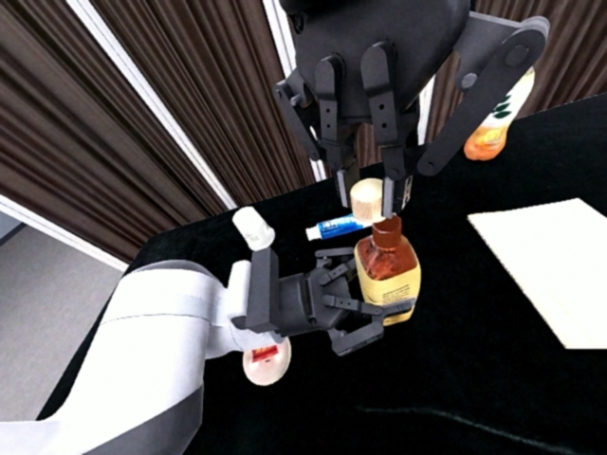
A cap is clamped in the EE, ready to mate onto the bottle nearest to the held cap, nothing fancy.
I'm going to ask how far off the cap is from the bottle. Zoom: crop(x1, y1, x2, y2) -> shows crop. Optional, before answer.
crop(320, 160, 430, 270)
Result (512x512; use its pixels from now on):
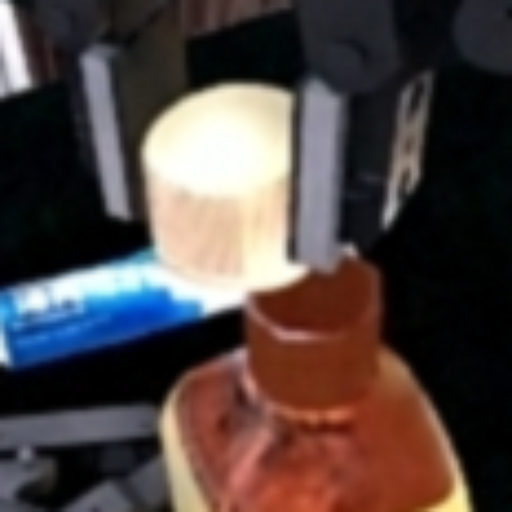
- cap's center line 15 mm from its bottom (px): [234, 179]
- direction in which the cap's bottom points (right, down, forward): [0.30, 0.65, 0.70]
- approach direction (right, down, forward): [0.29, 0.64, 0.71]
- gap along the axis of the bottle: 4 mm
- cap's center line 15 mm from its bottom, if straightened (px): [235, 180]
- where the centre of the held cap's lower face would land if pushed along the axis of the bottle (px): [239, 251]
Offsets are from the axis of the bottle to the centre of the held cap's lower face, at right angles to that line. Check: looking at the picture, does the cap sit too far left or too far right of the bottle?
Too far left
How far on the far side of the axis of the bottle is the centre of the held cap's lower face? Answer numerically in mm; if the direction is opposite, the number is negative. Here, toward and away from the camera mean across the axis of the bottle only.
10
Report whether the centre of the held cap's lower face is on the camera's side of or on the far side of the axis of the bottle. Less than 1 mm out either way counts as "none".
far side
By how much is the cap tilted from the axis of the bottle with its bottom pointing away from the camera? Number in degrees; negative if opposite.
-1
